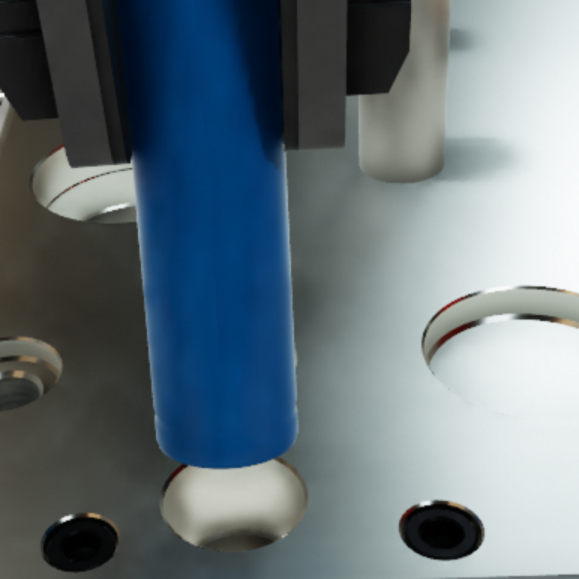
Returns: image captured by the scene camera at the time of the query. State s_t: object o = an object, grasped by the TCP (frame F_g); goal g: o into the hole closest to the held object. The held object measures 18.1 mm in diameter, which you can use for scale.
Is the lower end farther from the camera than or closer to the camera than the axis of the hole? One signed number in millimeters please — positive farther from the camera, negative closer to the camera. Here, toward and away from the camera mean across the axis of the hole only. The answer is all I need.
2
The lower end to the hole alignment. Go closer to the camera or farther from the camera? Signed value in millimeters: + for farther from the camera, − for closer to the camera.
-2
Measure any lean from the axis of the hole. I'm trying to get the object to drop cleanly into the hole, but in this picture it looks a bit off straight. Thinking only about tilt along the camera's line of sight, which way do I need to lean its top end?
Toward the camera
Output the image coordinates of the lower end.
(227, 438)
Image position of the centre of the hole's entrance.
(233, 497)
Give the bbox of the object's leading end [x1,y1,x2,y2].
[157, 408, 298, 472]
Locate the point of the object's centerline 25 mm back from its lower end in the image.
(214, 253)
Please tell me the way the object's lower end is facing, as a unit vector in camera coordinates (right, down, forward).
[0.08, 0.94, 0.33]
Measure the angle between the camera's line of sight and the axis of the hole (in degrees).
46
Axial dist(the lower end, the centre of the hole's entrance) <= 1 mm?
no
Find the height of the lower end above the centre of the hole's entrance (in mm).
8
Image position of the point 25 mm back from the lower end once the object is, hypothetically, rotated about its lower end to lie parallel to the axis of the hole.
(211, 276)
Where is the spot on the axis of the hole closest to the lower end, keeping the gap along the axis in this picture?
(228, 449)
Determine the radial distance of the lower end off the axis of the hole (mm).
2
